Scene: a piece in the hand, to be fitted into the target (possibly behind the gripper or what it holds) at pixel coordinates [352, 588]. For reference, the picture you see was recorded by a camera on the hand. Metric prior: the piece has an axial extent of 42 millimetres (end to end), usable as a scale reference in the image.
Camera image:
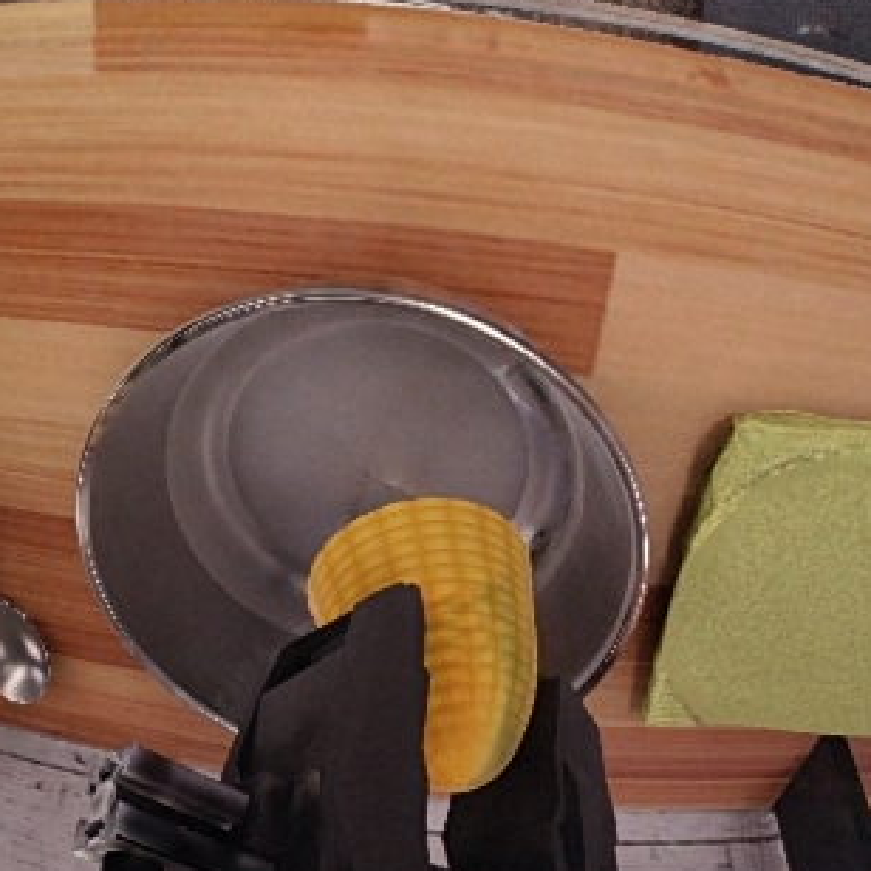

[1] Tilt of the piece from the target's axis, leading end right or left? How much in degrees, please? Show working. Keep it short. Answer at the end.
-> Leading end at [420, 585]
30 mm back along its center line: [450, 720]
If it were straight, that would be at [410, 712]
The difference has a component of 40.8 px right
At about 6.56 px/mm, that's 40.8 / 6.56 = 6.2 mm
Its back end leans asin(6.2 / 30) = 12° that way, so its leading end points left
So: 12° left
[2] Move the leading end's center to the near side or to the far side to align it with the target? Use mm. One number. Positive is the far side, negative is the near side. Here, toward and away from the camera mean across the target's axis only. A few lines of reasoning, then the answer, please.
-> Leading end at [420, 585], target at [352, 588]
Gap along the axis ≈ 6.9 mm
Pushed straight in, it lands at [422, 562]
Its miss has a component of 34.9 px to the near side
Scale that way ≈ 4.01 px/mm
Offset = 34.9 / 4.01 = 8.7 mm
So: 8.7
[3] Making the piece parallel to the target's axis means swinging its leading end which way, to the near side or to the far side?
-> Far side
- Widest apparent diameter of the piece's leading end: 226 px
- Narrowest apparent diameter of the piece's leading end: 156 px
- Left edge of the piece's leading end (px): [307, 587]
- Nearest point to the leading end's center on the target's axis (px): [348, 611]
